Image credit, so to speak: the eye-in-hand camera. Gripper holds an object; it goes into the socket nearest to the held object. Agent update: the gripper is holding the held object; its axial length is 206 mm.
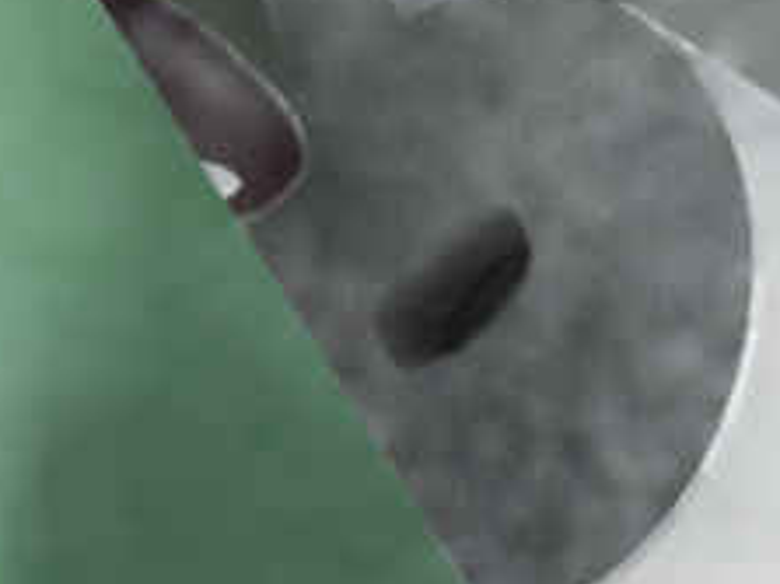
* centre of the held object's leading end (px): (283, 178)
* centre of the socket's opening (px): (450, 287)
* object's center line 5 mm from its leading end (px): (238, 160)
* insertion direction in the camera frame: [0.70, 0.28, 0.66]
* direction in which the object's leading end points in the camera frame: [0.74, 0.32, 0.59]
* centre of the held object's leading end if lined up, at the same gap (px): (298, 238)
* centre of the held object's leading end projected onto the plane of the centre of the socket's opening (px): (432, 232)
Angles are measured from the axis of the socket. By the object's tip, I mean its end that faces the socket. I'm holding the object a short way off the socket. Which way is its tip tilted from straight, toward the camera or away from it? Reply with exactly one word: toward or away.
toward
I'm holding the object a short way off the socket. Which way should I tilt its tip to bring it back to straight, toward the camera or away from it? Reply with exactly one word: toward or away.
away
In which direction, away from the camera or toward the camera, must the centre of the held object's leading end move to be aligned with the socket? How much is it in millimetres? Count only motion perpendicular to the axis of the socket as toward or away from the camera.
toward, 4.2 mm
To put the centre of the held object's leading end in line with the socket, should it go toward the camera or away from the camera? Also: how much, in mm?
toward, 4.2 mm
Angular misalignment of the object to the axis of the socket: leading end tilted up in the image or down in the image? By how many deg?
down, 2°
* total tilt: 5°
